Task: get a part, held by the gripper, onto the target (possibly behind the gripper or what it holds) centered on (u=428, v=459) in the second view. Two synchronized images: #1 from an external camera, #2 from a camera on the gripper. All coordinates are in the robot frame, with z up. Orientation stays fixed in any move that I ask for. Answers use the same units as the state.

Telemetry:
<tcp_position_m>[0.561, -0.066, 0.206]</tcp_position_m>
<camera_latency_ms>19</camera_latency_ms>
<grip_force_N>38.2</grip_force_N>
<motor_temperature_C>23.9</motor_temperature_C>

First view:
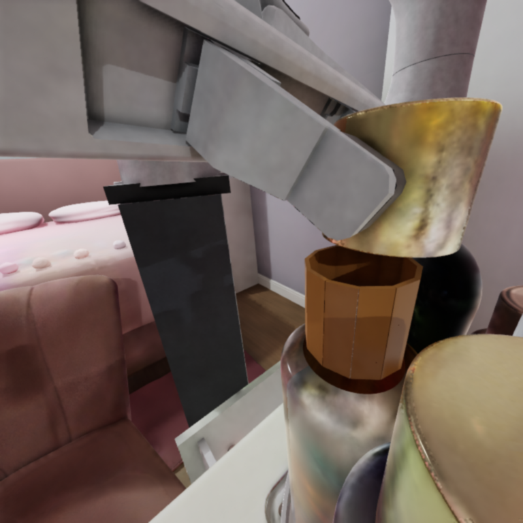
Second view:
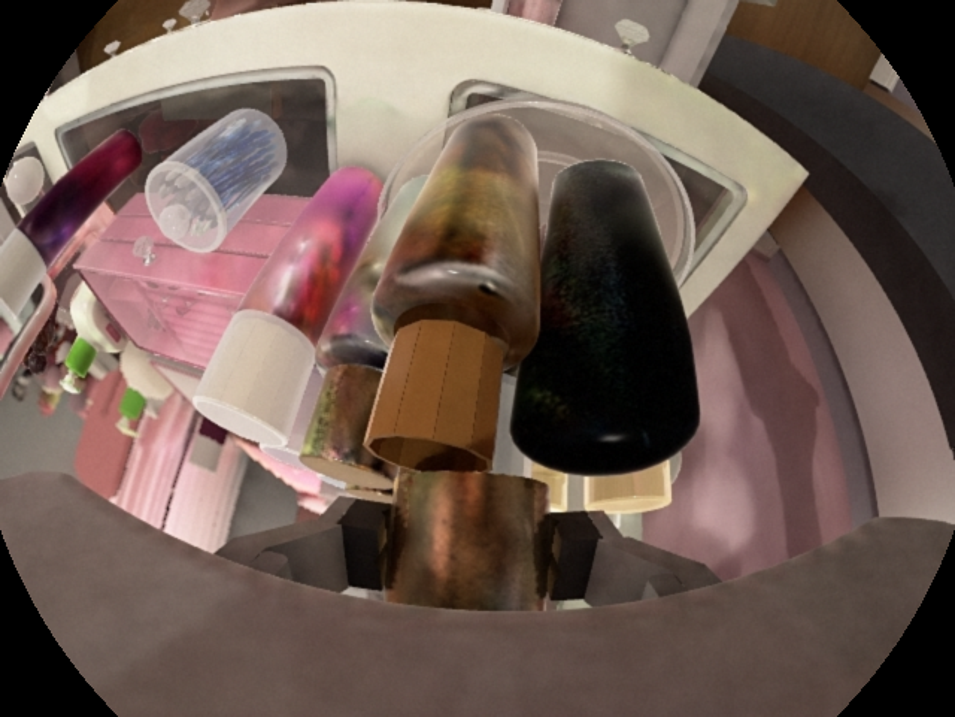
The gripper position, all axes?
[0.561, -0.066, 0.206]
